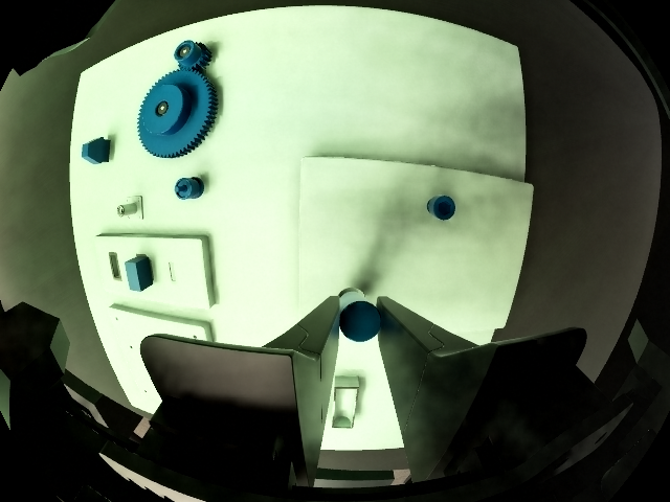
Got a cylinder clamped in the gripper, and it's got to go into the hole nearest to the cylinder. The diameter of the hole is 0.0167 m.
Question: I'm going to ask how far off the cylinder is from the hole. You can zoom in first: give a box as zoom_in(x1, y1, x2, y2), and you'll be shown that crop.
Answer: zoom_in(270, 260, 420, 410)
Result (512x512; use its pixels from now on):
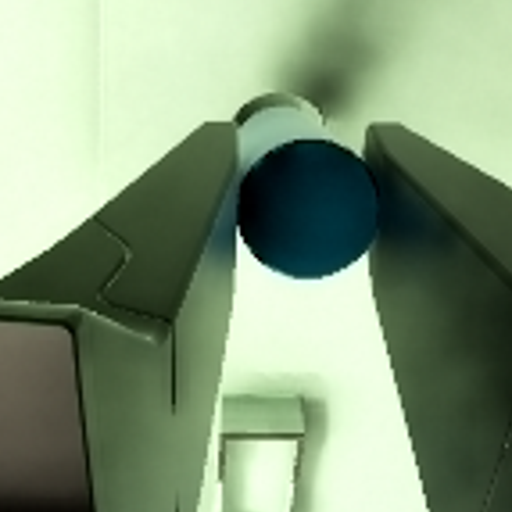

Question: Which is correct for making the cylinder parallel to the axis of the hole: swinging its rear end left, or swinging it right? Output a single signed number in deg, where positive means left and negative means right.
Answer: +3

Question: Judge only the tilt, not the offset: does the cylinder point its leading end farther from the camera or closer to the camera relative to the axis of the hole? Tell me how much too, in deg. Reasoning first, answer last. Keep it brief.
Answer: Leading end at (281, 154)
30 mm back along its center line: (295, 182)
If it were straight, that would be at (293, 255)
The difference has a component of 65.6 px closer to the camera
At about 6.36 px/mm, that's 65.6 / 6.36 = 10.3 mm
Its rear end leans asin(10.3 / 30) = 20° that way, so its leading end points farther from the camera
Answer: farther, 20°

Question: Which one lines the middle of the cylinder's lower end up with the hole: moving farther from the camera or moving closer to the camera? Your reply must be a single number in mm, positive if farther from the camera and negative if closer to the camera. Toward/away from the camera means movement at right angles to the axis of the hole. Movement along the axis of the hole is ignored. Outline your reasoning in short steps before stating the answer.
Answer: Leading end at (281, 154), hole at (277, 137)
Gap along the axis ≈ 8.6 mm
Pushed straight in, it lands at (278, 131)
Its miss has a component of 5.4 px closer to the camera
Scale that way ≈ 5.14 px/mm
Offset = 5.4 / 5.14 = 1.1 mm
Answer: +1.1
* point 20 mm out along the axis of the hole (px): (283, 194)
